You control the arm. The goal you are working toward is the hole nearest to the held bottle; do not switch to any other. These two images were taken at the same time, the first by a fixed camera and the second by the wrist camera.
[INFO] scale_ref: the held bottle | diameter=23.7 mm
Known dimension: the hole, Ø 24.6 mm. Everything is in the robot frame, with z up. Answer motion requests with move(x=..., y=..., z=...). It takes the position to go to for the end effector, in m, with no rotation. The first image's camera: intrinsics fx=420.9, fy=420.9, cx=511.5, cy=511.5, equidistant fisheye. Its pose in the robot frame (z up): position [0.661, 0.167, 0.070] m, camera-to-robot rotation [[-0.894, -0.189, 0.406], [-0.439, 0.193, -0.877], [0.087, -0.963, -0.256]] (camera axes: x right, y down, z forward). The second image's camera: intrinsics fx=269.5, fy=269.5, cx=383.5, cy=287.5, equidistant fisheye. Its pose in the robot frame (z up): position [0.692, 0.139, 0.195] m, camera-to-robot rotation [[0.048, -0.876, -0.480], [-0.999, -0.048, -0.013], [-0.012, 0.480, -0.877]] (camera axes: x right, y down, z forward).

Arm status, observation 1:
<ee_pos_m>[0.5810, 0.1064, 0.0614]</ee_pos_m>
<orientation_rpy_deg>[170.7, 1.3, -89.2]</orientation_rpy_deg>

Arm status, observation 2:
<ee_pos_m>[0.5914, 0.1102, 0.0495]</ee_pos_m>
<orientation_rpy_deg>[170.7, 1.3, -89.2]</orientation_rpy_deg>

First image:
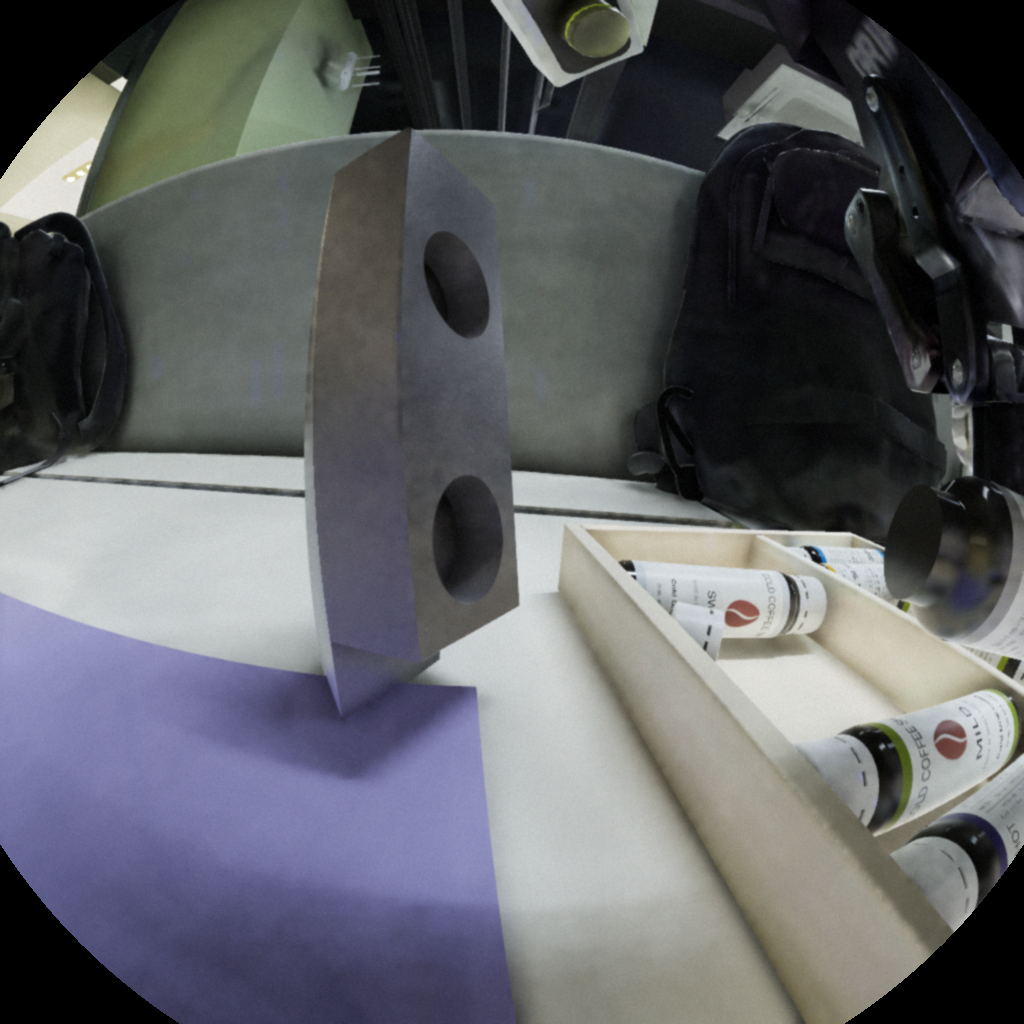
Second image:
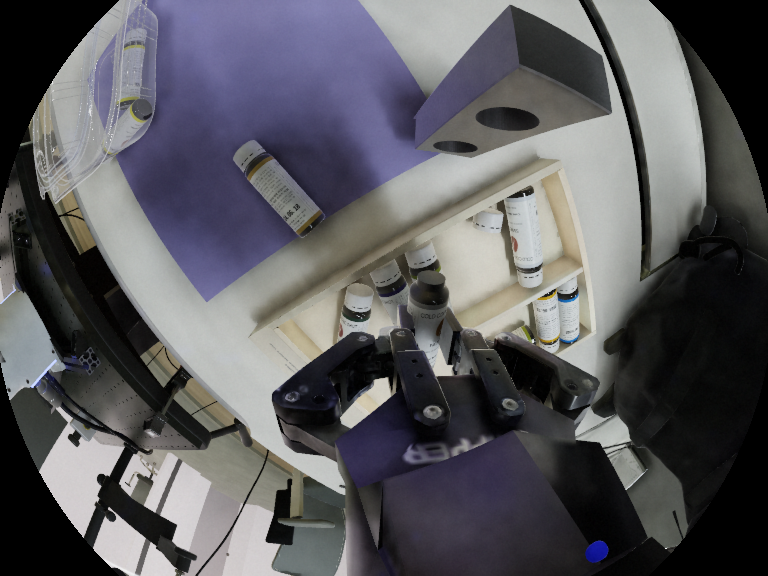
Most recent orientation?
[170.7, 1.3, -89.2]
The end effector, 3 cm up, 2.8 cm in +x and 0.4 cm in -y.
move(x=0.6194, y=0.1062, z=0.0795)
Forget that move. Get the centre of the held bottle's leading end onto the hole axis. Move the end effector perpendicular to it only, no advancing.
move(x=0.5914, y=0.1016, z=0.0494)
